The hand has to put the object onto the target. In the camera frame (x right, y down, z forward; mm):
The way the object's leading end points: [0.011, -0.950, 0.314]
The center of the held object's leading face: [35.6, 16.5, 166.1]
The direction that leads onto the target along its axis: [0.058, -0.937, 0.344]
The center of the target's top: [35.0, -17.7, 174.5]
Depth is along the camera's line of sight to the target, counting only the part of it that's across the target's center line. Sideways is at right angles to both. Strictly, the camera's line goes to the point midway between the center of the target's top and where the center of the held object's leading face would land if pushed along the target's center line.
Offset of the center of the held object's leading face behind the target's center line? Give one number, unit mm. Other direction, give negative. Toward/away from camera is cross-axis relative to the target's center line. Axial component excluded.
4.3
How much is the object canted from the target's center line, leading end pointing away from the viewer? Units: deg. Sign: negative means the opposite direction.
-2
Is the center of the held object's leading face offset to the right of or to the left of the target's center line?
Right
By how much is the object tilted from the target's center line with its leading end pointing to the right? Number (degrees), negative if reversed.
-2
